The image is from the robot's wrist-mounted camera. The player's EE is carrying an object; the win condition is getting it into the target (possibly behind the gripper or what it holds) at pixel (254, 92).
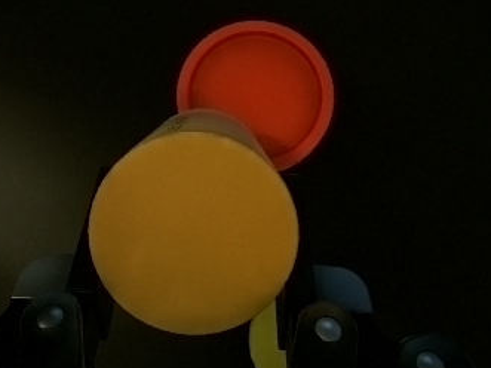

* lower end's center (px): [203, 166]
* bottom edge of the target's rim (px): [256, 159]
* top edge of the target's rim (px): [253, 30]
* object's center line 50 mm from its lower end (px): [193, 231]
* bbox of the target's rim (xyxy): [188, 30, 322, 159]
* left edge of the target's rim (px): [188, 93]
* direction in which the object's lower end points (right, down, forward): [0.02, -0.11, 0.99]
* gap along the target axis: 8.1 mm
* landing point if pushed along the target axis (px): [205, 170]
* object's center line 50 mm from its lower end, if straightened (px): [185, 138]
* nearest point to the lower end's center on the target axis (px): [255, 86]

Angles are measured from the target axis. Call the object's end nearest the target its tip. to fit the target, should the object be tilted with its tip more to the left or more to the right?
right

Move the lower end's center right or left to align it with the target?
right

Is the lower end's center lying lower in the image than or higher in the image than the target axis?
lower

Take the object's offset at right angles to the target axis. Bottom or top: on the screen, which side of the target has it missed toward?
bottom

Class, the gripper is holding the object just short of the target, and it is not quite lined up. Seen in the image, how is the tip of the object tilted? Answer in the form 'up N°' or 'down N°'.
up 24°

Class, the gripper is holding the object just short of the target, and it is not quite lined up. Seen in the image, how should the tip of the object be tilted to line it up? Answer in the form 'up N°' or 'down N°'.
down 24°
